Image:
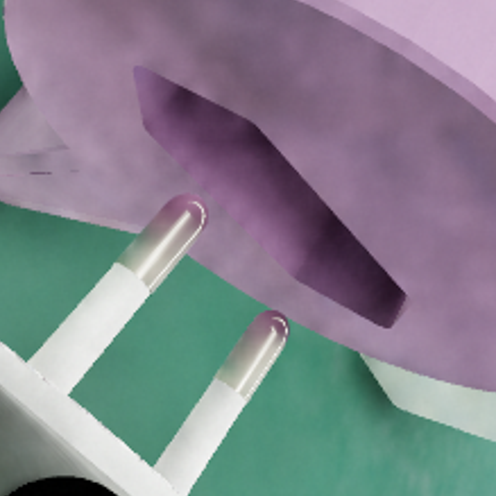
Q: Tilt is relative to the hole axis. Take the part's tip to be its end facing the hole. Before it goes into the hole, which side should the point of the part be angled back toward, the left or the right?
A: It should be angled back toward the left.
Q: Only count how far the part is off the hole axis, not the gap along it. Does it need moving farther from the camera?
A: No.
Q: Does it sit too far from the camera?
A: Yes.
